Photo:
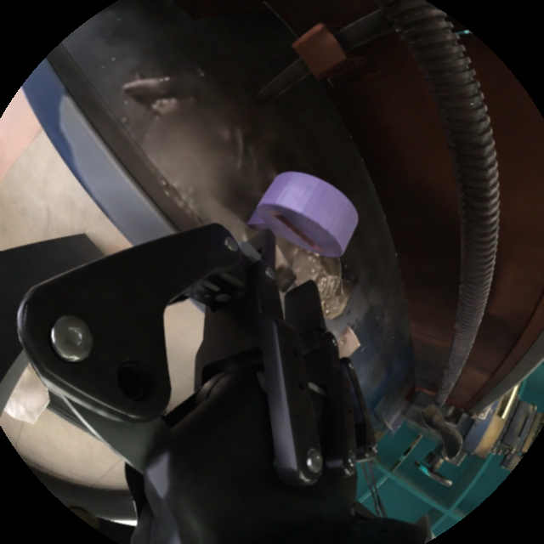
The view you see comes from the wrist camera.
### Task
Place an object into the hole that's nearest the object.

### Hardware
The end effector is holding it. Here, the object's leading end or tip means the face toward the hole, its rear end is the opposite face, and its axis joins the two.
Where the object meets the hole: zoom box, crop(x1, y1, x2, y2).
crop(240, 190, 370, 320)
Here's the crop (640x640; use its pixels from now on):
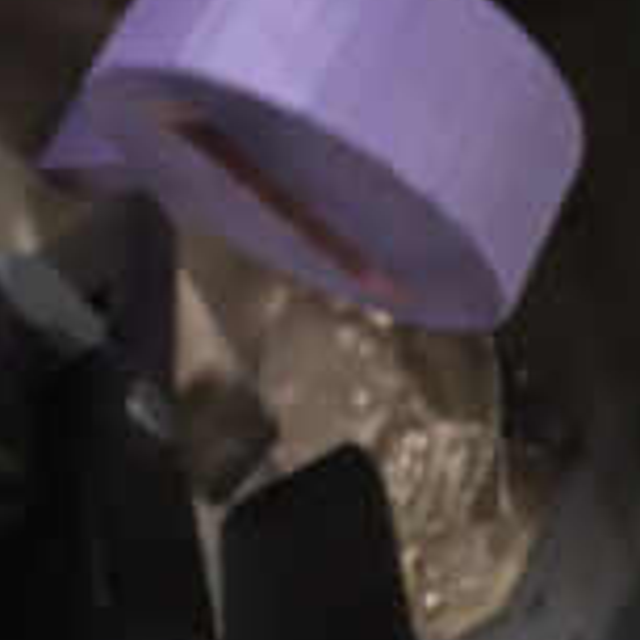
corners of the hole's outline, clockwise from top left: [164, 122], [207, 121], [402, 291], [356, 283]
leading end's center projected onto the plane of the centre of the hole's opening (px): [299, 191]

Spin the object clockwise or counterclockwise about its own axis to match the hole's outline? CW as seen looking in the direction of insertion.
counterclockwise

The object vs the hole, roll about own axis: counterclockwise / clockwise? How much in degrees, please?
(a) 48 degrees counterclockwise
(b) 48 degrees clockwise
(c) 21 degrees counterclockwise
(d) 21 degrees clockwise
d
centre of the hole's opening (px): [289, 210]
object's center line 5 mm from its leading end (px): [189, 373]
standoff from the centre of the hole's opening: 0.0213 m

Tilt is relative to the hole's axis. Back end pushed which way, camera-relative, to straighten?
Away from the camera.
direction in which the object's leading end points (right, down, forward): [0.64, -0.75, 0.14]
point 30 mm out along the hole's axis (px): [178, 412]
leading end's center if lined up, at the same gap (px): [211, 351]

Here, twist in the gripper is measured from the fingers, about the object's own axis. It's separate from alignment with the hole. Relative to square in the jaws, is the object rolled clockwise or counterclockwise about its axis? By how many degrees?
clockwise, 24 degrees
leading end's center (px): [216, 341]
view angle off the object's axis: 77 degrees

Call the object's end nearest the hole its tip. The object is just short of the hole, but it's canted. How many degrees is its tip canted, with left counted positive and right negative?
-11°

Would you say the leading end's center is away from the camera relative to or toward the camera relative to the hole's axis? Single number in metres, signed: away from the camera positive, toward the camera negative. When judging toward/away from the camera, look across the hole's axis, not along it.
-0.0085
